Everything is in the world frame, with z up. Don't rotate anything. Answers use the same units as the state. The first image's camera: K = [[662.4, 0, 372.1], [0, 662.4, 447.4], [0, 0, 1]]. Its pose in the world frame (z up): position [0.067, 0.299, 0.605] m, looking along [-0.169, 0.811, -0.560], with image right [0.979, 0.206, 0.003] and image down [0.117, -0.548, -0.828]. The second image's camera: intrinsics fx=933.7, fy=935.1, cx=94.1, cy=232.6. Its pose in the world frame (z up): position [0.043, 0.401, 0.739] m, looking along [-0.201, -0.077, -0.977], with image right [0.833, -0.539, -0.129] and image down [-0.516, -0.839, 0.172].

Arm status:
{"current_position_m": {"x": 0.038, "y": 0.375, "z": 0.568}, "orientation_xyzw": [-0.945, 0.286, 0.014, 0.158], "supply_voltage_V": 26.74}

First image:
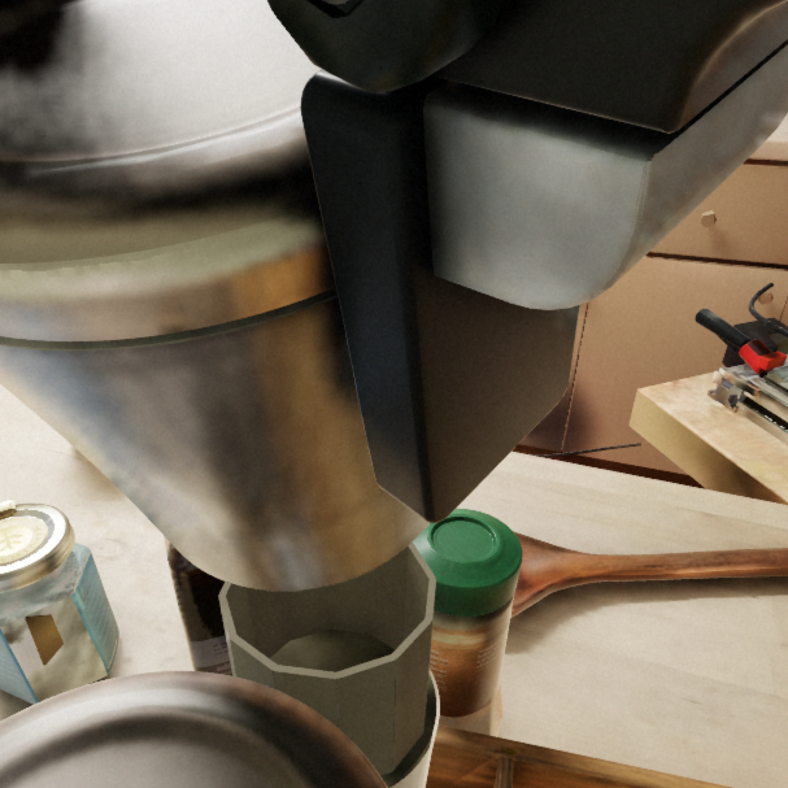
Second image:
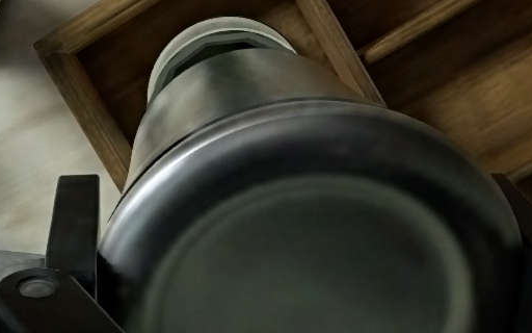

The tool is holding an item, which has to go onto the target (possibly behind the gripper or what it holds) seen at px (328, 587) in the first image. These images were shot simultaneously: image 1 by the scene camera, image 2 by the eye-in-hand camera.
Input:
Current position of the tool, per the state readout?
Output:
{"x": 0.038, "y": 0.375, "z": 0.568}

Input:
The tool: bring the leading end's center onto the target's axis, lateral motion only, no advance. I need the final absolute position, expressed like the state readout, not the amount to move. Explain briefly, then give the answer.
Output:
Now at {"x": 0.038, "y": 0.375, "z": 0.568}
Move by {"x": 0.001, "y": 0.007, "z": 0.000}
x: 0.038 + 0.001 = 0.039
y: 0.375 + 0.007 = 0.382
z: 0.568 + 0.000 = 0.568
Answer: {"x": 0.039, "y": 0.382, "z": 0.568}

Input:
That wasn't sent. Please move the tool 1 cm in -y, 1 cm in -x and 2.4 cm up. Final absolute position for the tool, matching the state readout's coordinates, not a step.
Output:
{"x": 0.028, "y": 0.365, "z": 0.592}
